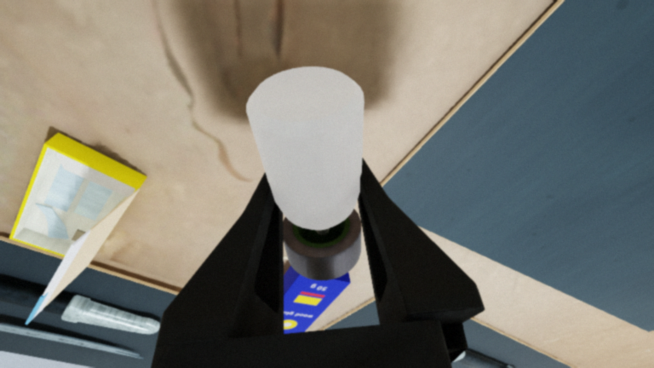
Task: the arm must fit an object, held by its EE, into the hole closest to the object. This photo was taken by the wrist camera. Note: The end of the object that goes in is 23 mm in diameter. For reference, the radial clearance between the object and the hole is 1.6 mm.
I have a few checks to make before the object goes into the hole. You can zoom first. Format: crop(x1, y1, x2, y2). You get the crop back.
crop(200, 50, 470, 320)
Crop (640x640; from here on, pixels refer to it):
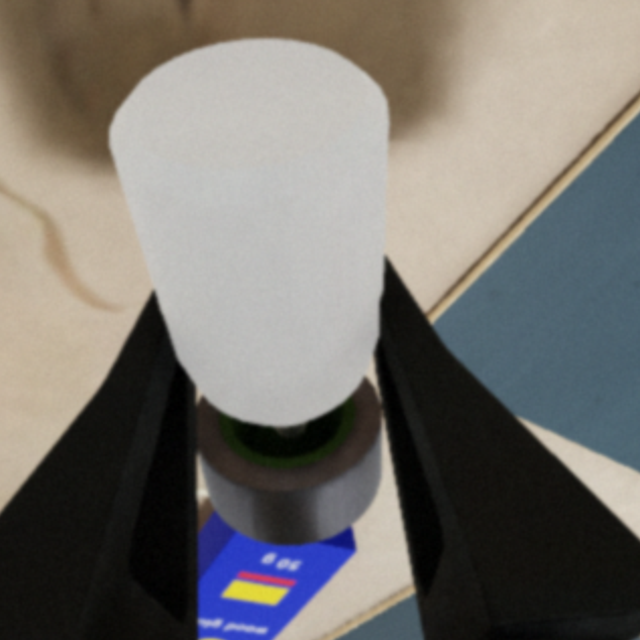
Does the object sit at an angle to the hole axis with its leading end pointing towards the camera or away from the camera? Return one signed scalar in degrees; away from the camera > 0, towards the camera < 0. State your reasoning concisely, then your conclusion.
If it were straight, the object would be seen about 41° from end-on
It's seen about 34° from end-on
Its back end leans 41 - 34 = 7° towards the camera, so its leading end points away from the camera
Answer: 7
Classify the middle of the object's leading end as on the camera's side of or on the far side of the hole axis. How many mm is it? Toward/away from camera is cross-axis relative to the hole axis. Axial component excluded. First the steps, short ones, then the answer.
Leading end at [290, 424], hole at [286, 412]
Gap along the axis ≈ 0.5 mm
Pushed straight in, it lands at [290, 425]
Its miss has a component of 13.7 px towards the camera
Scale that way ≈ 3.3 px/mm
Offset = 13.7 / 3.3 = 4.2 mm
Answer: camera's side, 4.2 mm
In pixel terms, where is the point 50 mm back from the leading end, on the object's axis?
[268, 264]
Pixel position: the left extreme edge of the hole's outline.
[230, 419]
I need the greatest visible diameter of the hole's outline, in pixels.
114 px
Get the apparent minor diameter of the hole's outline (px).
85 px
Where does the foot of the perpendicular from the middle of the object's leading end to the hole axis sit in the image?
[286, 410]
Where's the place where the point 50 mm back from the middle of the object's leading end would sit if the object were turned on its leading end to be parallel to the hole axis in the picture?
[268, 241]
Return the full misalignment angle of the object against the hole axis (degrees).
7°
